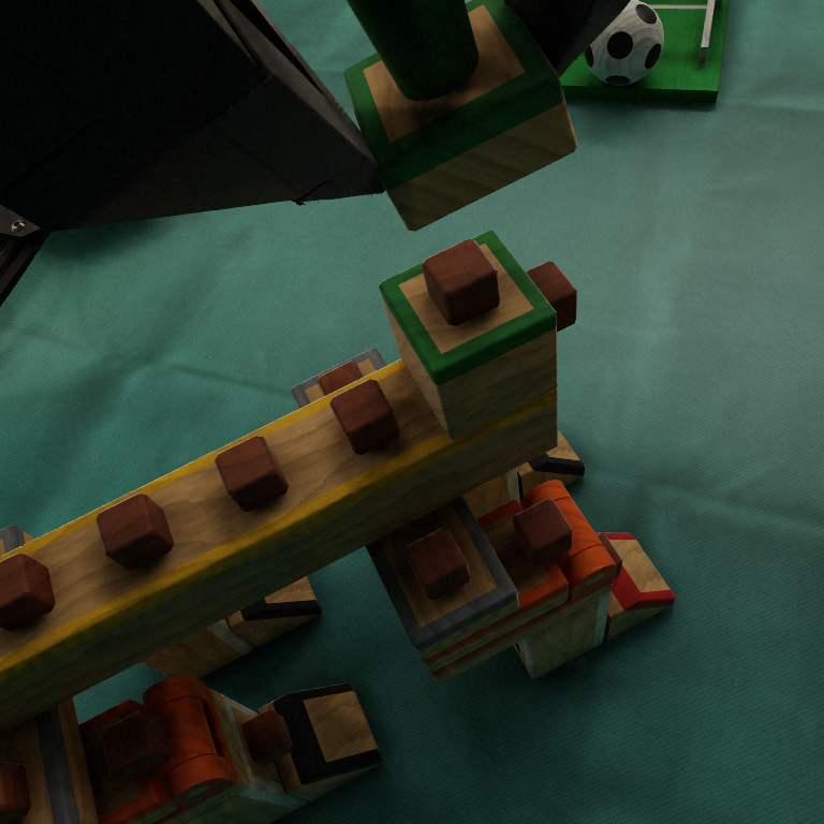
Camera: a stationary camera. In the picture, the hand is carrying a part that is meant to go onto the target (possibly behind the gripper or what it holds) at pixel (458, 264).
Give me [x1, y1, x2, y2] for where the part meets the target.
[220, 0, 640, 420]
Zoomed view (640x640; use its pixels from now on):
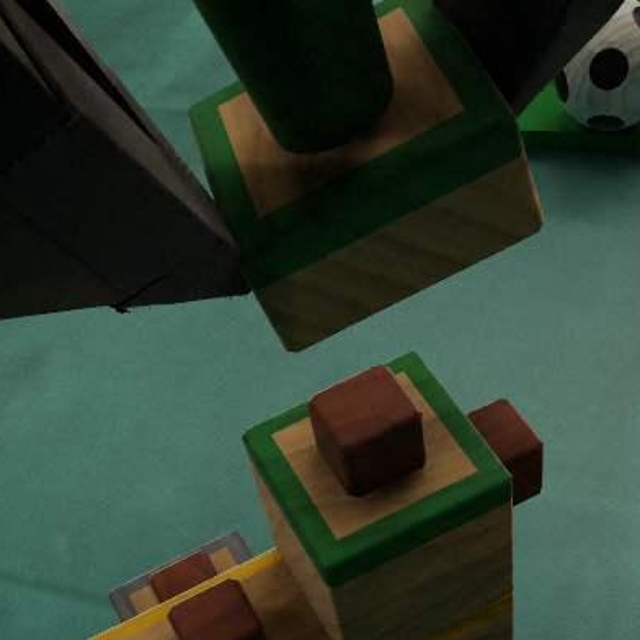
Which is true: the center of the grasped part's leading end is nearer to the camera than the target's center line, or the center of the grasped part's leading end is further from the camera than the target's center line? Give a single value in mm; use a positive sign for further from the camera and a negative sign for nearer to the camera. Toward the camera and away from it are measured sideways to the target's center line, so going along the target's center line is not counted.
-1.6
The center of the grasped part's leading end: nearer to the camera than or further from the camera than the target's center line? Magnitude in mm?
nearer, 1.6 mm
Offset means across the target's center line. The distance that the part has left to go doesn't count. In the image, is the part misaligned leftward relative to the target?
No
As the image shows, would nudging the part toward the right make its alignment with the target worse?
Yes
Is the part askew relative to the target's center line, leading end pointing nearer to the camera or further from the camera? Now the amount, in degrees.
nearer, 3.0°
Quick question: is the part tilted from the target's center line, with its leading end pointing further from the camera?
no
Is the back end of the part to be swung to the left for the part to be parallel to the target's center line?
no
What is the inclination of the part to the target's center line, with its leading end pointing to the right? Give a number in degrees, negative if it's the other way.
12.8
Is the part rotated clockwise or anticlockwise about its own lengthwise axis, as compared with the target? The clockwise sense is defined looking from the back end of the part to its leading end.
clockwise
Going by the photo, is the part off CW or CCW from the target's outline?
It's off 10.9° CW.
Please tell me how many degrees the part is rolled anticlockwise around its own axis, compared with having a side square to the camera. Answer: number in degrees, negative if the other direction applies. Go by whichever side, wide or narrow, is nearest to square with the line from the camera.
1.8
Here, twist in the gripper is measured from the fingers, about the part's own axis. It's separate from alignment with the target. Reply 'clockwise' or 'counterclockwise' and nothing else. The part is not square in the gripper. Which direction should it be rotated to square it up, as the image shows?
counterclockwise
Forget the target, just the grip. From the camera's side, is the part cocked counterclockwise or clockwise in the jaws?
clockwise
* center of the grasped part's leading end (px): (379, 220)
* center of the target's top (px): (363, 402)
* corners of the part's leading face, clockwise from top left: (236, 209), (460, 91), (550, 233), (290, 362)
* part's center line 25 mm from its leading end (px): (300, 32)
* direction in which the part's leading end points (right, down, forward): [0.38, 0.50, 0.78]
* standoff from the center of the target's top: 32.9 mm
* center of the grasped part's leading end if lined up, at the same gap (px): (332, 220)
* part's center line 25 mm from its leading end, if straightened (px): (354, 23)
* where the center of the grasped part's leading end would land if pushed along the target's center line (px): (403, 404)
